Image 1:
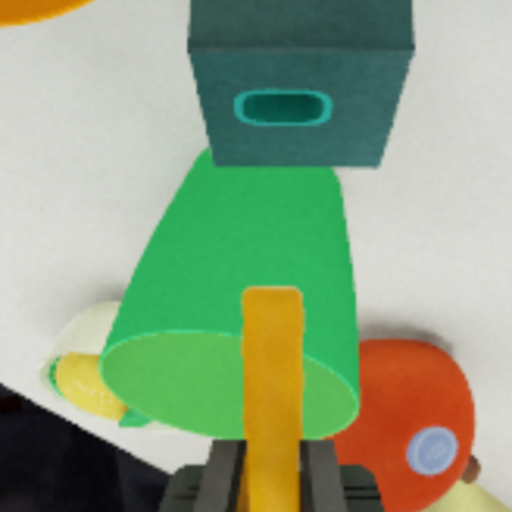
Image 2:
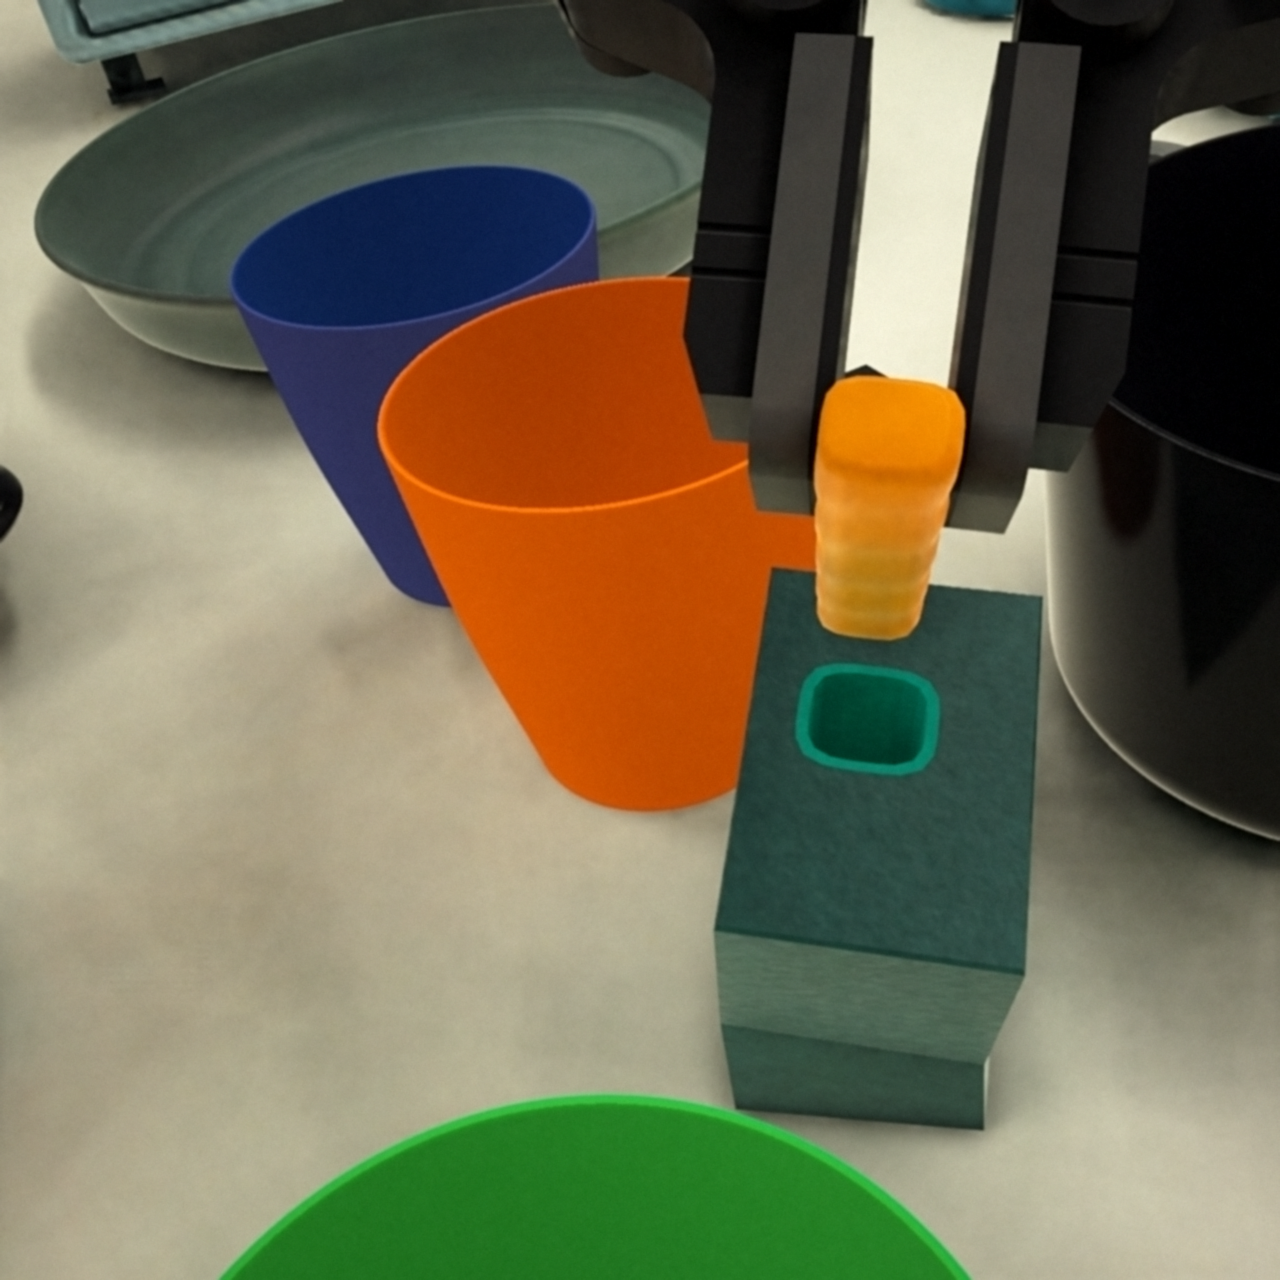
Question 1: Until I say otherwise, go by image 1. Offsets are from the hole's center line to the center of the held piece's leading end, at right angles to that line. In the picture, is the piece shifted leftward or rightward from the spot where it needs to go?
It's shifted leftward.
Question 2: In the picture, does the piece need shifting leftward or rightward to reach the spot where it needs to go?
It needs shifting rightward.
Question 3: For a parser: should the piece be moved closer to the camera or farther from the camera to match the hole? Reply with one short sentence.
It should be moved closer to the camera.
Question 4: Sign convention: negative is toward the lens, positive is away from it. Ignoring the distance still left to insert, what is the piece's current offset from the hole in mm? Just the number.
4.0
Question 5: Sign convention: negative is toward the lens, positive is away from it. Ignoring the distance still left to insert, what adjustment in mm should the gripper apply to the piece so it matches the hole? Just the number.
-4.0
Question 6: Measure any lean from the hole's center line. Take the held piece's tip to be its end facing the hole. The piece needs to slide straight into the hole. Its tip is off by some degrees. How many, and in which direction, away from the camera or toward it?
18.6 degrees, toward the camera.
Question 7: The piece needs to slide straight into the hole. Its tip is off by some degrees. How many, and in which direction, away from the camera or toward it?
18.6 degrees, toward the camera.
